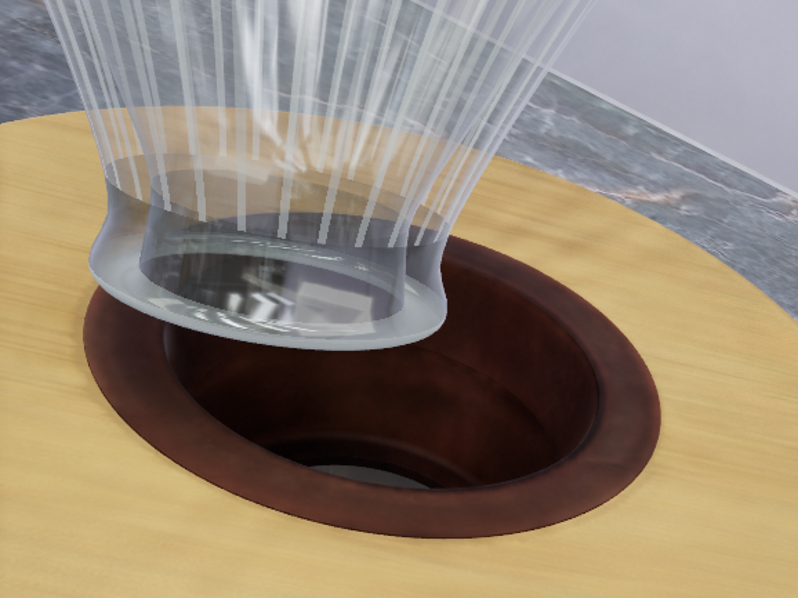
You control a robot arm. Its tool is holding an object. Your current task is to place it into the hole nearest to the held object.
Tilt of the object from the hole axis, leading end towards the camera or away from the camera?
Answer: towards
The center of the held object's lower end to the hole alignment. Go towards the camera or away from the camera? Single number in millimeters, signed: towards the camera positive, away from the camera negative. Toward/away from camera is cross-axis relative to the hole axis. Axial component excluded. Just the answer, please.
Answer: -6.9
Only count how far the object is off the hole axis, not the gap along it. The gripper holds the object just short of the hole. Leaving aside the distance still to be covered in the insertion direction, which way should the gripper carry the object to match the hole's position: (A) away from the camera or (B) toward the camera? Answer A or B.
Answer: A
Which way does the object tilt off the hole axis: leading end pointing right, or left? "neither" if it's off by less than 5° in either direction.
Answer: neither
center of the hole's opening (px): x=393, y=351
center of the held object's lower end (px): x=274, y=295
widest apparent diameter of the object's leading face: 358 px
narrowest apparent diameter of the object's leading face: 97 px
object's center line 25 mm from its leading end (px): x=302, y=35
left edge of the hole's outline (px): x=167, y=312
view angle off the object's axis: 74°
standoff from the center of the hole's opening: 8.5 mm
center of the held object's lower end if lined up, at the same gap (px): x=405, y=285
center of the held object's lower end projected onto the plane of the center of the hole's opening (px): x=266, y=365
